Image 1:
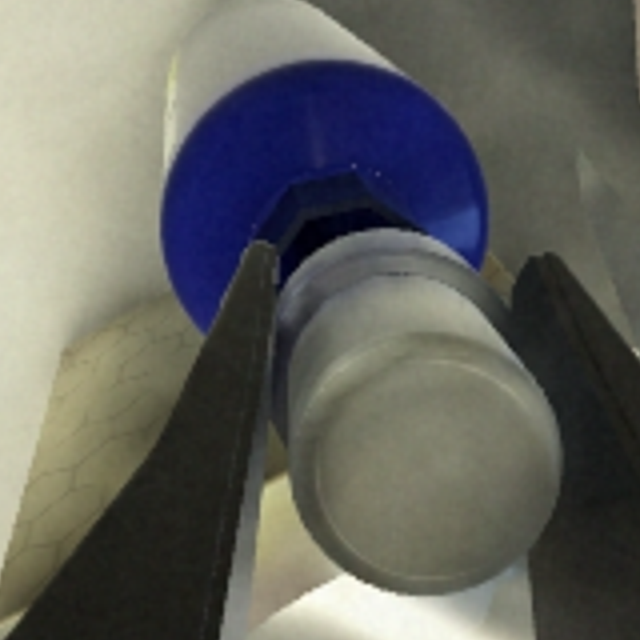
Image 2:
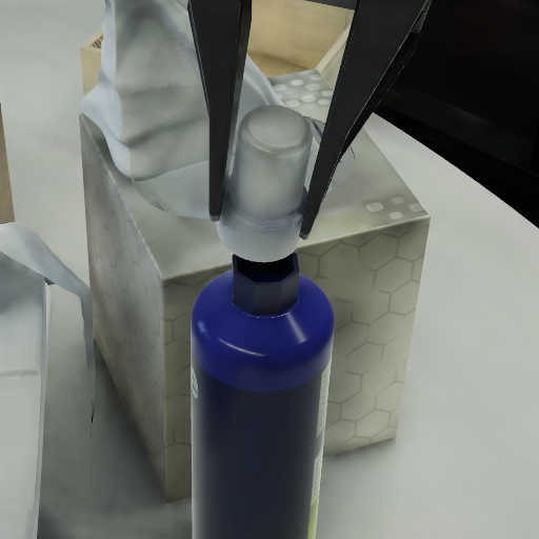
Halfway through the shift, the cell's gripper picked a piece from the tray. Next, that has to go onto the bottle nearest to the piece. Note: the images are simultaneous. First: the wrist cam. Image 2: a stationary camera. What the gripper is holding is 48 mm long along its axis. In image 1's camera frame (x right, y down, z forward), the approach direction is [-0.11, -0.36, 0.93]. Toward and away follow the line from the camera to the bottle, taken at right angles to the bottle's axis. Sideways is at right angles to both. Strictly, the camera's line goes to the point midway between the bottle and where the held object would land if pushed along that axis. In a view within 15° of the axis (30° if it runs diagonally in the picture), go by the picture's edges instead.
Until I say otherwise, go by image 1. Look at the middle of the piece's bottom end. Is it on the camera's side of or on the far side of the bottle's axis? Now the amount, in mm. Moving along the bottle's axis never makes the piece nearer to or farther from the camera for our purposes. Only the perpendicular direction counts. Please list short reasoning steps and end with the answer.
Image 1: leading end at (383, 345), bottle at (350, 284)
Image 2: leading end at (259, 229), bottle at (265, 263)
Let g be the gap along the axis, d the offset away from image 1's camera, and s the offset to the right in image 1
s ≈ 0.6 mm
In image 1 it looks 8.6 mm out along the axis: 0.35 g + 0.94 d - 0.01 s = 8.6
In image 2 it looks 11.1 mm out along the axis: 0.76 g + 0.61 d - 0.22 s = 11.1
Solving: g = 10.6 mm, d = 5.2 mm
Answer: far side, 5.2 mm
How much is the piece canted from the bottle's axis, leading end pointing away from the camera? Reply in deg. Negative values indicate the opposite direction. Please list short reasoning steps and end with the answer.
If it were straight, the piece would be seen about 24° from end-on
It's seen about 14° from end-on
Its back end leans 24 - 14 = 10° towards the camera, so its leading end points away from the camera
Answer: +10
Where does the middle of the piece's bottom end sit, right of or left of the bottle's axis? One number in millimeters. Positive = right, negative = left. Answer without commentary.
+0.6
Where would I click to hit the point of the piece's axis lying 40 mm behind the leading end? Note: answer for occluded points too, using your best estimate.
(422, 445)
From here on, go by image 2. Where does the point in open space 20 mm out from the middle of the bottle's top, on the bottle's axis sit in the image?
(267, 216)
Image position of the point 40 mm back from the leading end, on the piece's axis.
(272, 145)
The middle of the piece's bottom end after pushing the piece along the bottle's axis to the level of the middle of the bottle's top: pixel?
(258, 253)
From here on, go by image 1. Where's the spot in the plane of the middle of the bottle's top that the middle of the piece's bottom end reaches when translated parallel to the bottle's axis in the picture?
(370, 316)
